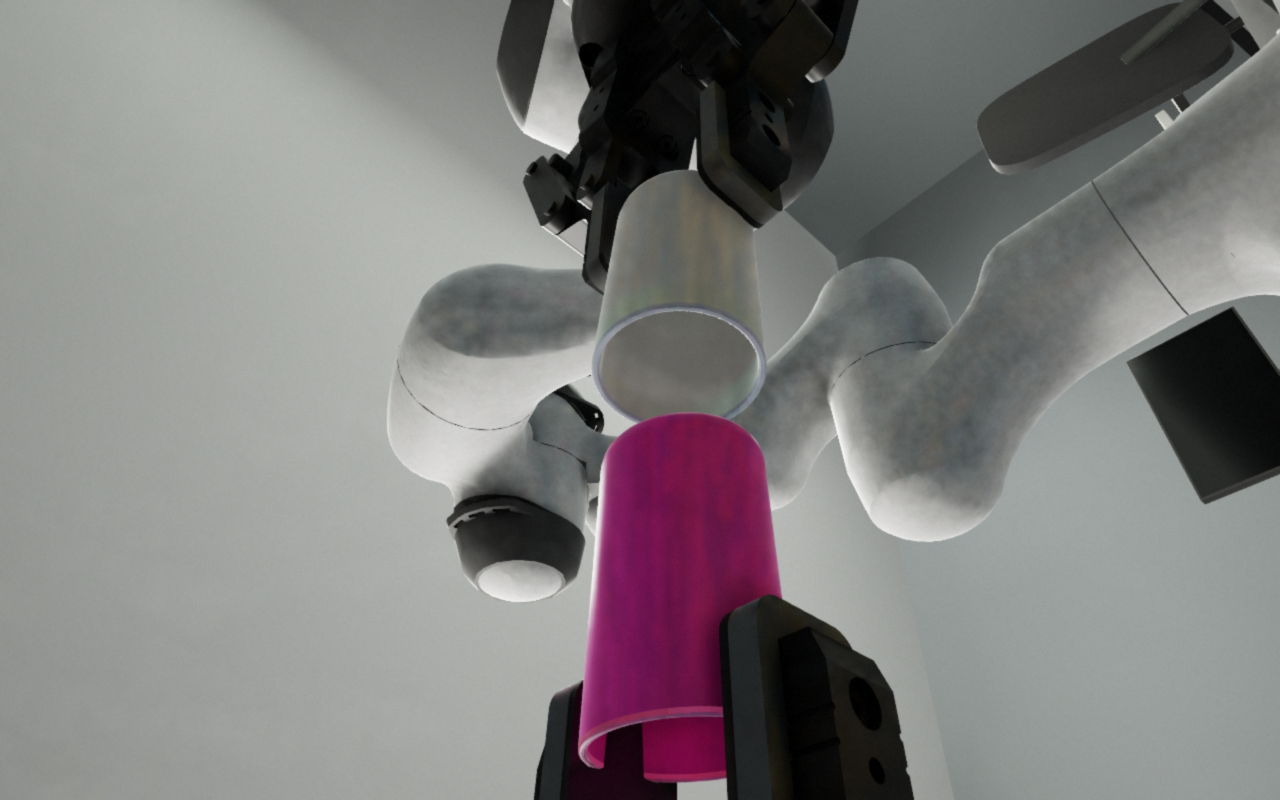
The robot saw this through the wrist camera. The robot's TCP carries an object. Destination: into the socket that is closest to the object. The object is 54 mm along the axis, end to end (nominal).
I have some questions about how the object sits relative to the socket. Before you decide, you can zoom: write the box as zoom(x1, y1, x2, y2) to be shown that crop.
zoom(290, 60, 1030, 800)
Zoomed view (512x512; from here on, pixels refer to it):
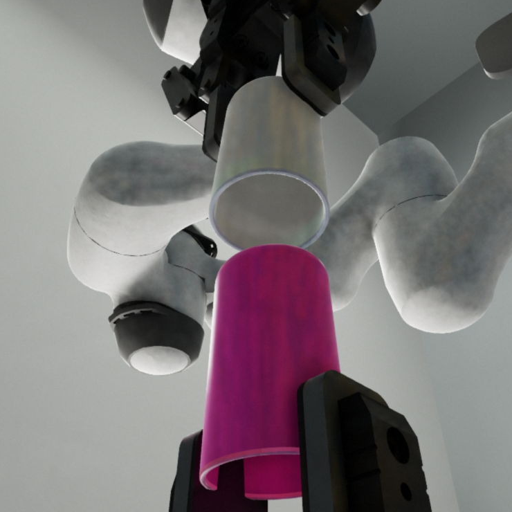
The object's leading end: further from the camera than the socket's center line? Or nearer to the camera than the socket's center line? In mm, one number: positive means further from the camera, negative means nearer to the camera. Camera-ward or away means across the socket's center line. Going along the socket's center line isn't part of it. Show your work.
Leading end at [271, 271], socket at [268, 216]
Gap along the axis ≈ 22.5 mm
Pushed straight in, it lands at [270, 213]
Its miss has a component of 3.7 px nearer to the camera
Scale that way ≈ 2.44 px/mm
Offset = 3.7 / 2.44 = 1.5 mm
Answer: -1.5
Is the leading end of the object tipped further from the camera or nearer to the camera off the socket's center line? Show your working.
If it were straight, the object would be seen about 49° from end-on
It's seen about 54° from end-on
Its back end leans 54 - 49 = 5° further from the camera, so its leading end points nearer to the camera
Answer: nearer
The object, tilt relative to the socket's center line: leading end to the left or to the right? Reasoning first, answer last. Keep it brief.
Leading end at [271, 271]
50 mm back along its center line: [285, 461]
If it were straight, that would be at [273, 454]
The difference has a component of 12.1 px to the right
At about 4.76 px/mm, that's 12.1 / 4.76 = 2.5 mm
Its back end leans asin(2.5 / 50) = 3° that way, so its leading end points to the left
Answer: left
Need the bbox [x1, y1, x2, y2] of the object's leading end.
[220, 239, 322, 299]
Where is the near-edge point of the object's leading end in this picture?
[271, 239]
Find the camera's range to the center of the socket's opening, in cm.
17.2 cm
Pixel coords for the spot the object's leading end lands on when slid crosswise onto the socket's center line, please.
[269, 274]
